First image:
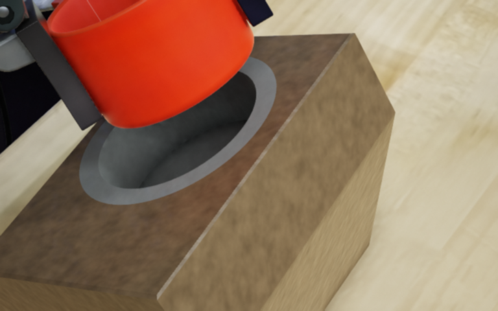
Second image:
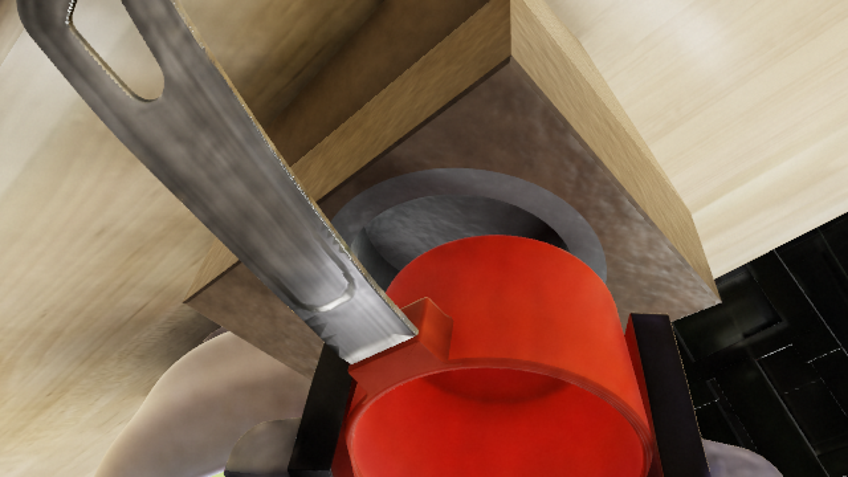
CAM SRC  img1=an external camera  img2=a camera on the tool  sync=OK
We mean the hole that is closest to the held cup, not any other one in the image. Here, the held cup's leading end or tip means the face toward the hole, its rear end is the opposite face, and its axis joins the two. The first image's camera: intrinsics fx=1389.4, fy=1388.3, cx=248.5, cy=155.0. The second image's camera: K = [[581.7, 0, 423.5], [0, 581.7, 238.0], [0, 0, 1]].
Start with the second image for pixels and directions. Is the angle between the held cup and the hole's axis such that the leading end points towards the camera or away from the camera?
away
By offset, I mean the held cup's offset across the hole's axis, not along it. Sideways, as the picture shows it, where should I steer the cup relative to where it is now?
Further left
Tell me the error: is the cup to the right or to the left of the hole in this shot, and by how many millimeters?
To the right, 8.9 millimeters
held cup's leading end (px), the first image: [183, 81]
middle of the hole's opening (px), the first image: [176, 126]
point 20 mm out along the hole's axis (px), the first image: [144, 76]
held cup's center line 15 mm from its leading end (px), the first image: [158, 40]
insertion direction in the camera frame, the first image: [0.44, 0.73, 0.52]
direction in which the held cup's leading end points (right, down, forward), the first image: [0.47, 0.79, 0.40]
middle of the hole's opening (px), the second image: [458, 282]
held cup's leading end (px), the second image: [496, 322]
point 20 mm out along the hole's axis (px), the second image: [453, 352]
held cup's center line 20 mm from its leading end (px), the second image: [494, 395]
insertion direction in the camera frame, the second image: [0.10, -0.69, 0.72]
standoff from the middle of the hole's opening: 11.8 mm
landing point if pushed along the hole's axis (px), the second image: [496, 282]
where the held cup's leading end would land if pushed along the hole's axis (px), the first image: [201, 111]
